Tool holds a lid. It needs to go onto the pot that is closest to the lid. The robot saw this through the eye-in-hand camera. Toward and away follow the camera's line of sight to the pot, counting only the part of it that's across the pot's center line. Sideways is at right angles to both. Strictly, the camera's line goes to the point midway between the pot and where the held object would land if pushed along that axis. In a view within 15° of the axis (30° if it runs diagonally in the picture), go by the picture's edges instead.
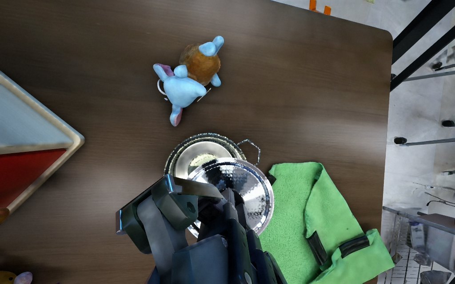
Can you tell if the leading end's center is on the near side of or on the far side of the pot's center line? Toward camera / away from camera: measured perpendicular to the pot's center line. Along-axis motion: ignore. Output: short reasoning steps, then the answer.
Leading end at (227, 203), pot at (208, 175)
Gap along the axis ≈ 25.0 mm
Pushed straight on, it lands at (222, 195)
Its miss has a component of 23.9 px to the far side
Scale that way ≈ 0.82 px/mm
Offset = 23.9 / 0.82 = 29.1 mm
=> far side
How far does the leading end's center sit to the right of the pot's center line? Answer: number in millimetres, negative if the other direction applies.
3.1
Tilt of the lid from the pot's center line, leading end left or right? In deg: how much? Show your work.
Leading end at (227, 203)
10 mm back along its center line: (227, 207)
If it were straight, that would be at (229, 206)
The difference has a component of 2.3 px left
At about 1.03 px/mm, that's 2.3 / 1.03 = 2.2 mm
Its tail end leans asin(2.2 / 10) = 13° that way, so its leading end points right
=> right, 13 degrees
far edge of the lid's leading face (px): (248, 240)
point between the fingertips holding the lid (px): (229, 203)
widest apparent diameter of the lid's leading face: 92 px
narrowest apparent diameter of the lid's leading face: 87 px
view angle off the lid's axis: 27 degrees
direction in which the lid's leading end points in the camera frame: [-0.02, -0.12, 0.99]
